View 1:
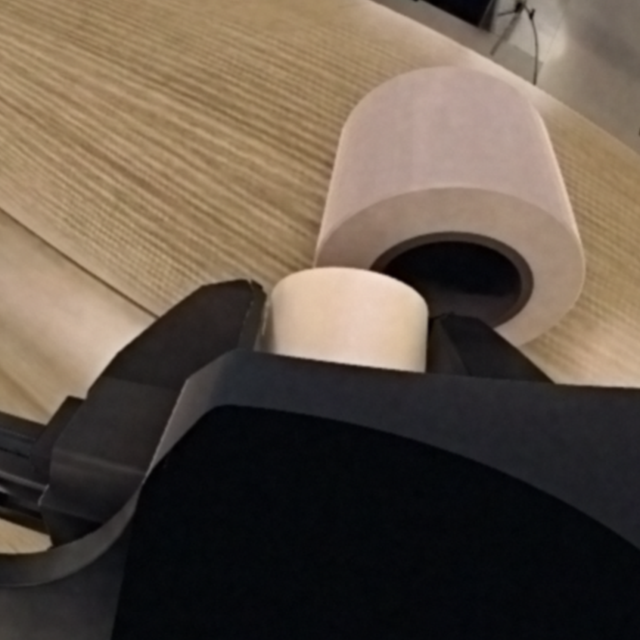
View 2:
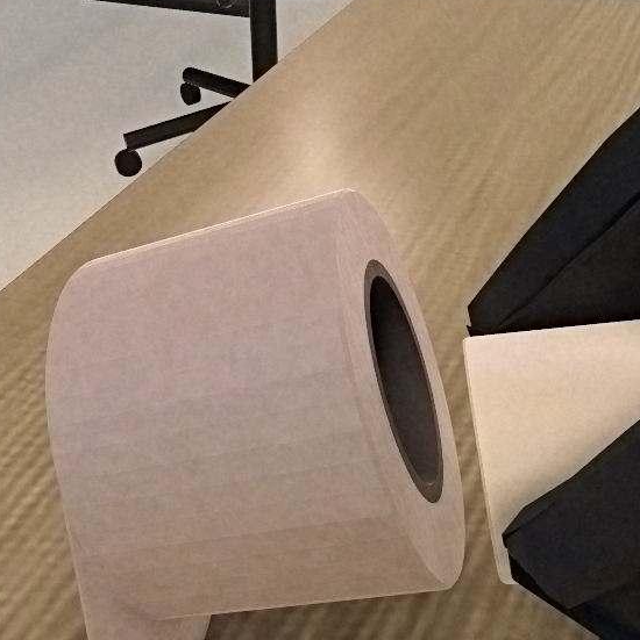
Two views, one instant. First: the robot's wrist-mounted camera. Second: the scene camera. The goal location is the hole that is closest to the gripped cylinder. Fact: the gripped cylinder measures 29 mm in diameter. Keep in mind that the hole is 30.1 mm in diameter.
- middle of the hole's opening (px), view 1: (449, 291)
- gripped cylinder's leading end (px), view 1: (349, 306)
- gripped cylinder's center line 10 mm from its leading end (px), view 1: (343, 356)
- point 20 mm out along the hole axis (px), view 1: (449, 377)
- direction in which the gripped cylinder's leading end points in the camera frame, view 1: [0.13, -0.84, 0.53]
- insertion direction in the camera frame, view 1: [0.14, -0.74, 0.66]
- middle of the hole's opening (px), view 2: (405, 377)
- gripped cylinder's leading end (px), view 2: (480, 456)
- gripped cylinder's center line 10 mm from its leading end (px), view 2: (569, 451)
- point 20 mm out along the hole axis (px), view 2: (551, 348)
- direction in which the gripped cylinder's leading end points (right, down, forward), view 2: [-0.93, 0.15, 0.32]
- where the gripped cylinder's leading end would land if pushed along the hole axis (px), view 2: (399, 469)
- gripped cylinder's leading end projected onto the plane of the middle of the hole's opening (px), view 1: (355, 265)
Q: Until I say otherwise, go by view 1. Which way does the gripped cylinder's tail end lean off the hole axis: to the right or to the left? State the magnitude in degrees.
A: 0 deg
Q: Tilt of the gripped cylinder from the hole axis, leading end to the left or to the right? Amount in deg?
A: 0 deg
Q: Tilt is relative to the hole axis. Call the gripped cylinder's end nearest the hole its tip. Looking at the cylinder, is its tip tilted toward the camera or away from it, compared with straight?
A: toward
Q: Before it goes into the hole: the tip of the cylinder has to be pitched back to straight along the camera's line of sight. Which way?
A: Away from the lens
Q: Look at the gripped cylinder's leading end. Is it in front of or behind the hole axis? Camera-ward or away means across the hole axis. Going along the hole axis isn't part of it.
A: in front
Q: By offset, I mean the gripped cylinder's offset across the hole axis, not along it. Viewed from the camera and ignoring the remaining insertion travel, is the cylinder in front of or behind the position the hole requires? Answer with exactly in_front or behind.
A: in_front
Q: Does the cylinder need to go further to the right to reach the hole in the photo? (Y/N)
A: Y
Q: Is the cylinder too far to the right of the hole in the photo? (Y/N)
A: N
